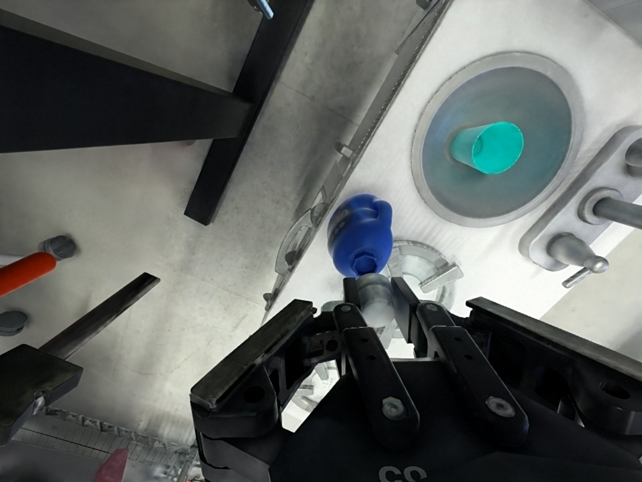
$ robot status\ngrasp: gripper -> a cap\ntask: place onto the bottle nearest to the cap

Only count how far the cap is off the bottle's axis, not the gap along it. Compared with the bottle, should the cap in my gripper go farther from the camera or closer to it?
It should go farther from the camera.
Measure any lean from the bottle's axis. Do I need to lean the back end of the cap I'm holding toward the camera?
Yes.
